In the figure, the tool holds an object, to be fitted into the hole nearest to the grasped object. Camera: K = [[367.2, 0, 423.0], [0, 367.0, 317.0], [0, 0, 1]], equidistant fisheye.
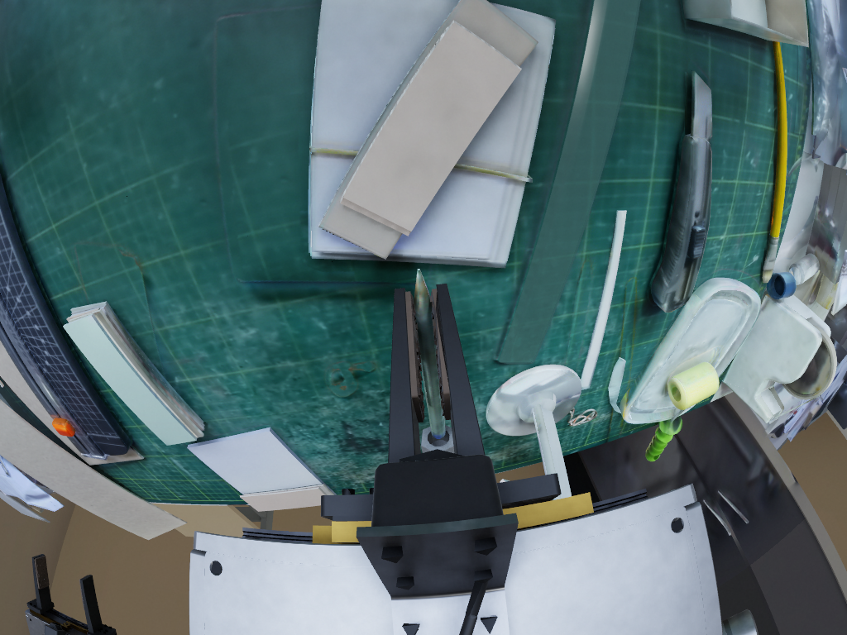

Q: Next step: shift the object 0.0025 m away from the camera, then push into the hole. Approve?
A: Not yet. That move goes the wrong way. Swing the object's tail end 11° away from the camera, pivoting on its leading end. Move the object 0.0025 m towards the camera. Then guide it straight in.
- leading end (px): (438, 433)
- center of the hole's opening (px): (438, 437)
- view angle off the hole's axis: 35°
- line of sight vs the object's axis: 24°
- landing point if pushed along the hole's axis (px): (438, 434)
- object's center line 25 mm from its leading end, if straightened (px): (435, 411)
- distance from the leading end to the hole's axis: 0.0025 m
